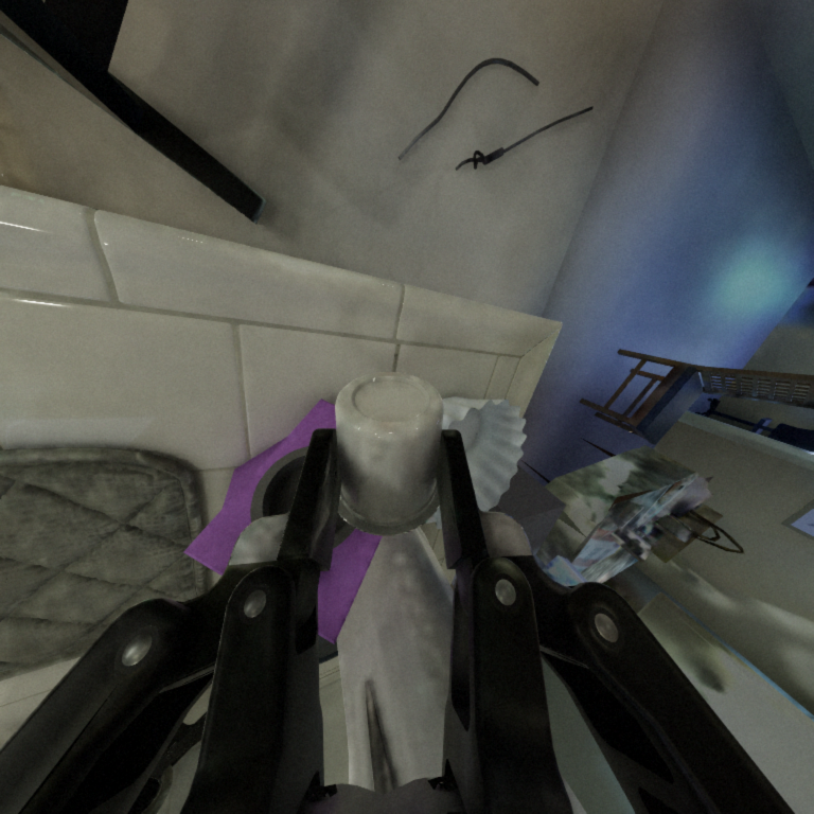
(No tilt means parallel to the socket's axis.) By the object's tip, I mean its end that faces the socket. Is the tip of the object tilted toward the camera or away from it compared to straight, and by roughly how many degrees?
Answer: Toward the camera, 16°

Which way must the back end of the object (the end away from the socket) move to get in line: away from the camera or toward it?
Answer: Toward it

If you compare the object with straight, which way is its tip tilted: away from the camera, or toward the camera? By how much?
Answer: Toward the camera, 16 degrees

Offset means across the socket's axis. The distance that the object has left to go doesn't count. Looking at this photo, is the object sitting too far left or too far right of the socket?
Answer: It's sitting too far right.

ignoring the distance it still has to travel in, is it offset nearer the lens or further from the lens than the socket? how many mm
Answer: nearer the lens, 14 mm
